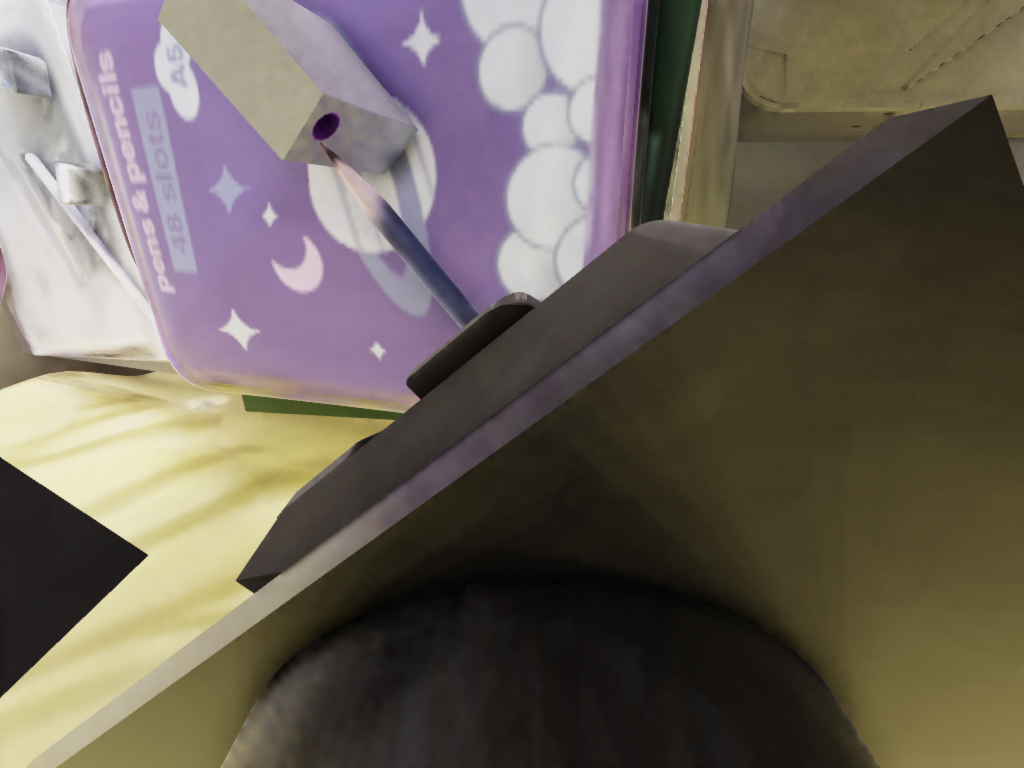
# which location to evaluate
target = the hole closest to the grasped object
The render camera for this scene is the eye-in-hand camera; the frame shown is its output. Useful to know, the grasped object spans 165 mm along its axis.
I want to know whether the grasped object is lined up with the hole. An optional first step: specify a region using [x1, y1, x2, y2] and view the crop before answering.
[250, 70, 410, 230]
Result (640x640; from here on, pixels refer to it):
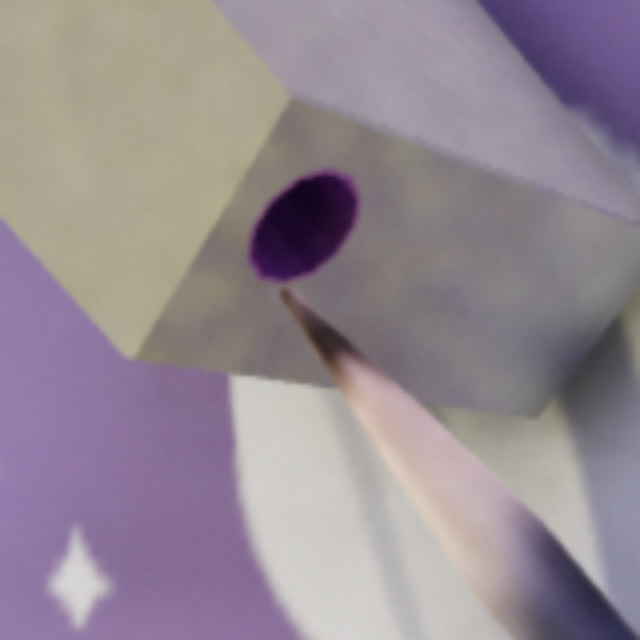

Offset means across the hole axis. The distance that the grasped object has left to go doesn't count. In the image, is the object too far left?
Yes

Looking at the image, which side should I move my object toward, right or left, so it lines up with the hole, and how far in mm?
Right, 3.9 mm

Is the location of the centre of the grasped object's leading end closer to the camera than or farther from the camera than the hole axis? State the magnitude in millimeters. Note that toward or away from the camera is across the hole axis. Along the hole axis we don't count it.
farther, 0.3 mm

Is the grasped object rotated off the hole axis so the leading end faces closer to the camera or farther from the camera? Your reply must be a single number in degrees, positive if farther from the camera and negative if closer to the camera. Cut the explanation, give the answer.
-3
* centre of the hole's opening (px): [305, 227]
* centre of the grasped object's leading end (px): [285, 291]
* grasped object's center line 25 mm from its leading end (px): [536, 591]
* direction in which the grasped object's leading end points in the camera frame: [-0.64, -0.75, -0.16]
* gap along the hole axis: 1.9 mm
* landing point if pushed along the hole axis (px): [265, 268]
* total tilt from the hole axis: 3°
